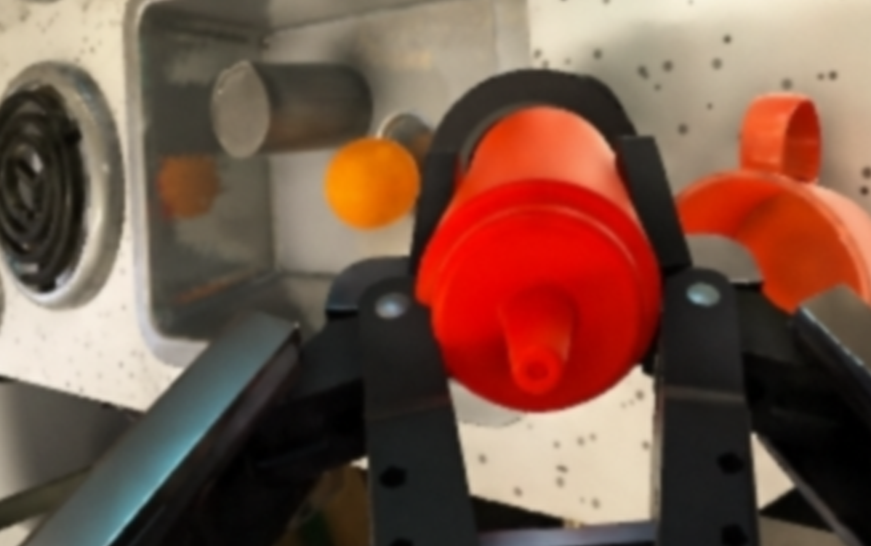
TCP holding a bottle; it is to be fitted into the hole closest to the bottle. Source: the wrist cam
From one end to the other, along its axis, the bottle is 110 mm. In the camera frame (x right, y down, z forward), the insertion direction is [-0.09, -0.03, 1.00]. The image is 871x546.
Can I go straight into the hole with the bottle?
Not yet. Swing the bottle's rear end 7 deg toward the top of the picture, pivoting on its leading end. Shift the bottle 0.9 mm to the left and 2.4 mm toward the bottom of the picture. Then guide it straight in.
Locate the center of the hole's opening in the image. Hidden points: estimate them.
(536, 180)
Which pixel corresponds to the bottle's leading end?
(543, 177)
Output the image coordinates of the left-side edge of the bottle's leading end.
(471, 177)
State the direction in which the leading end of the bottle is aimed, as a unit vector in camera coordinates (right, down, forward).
[-0.09, -0.15, 0.98]
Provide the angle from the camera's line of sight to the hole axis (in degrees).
6
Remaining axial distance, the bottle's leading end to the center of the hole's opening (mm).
Can't tell exactly from nearly end-on: roughly 4 to 27 mm. A look from the side would help.
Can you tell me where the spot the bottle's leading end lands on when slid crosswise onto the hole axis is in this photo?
(540, 187)
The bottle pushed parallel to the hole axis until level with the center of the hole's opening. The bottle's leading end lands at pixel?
(539, 170)
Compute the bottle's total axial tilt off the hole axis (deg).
7
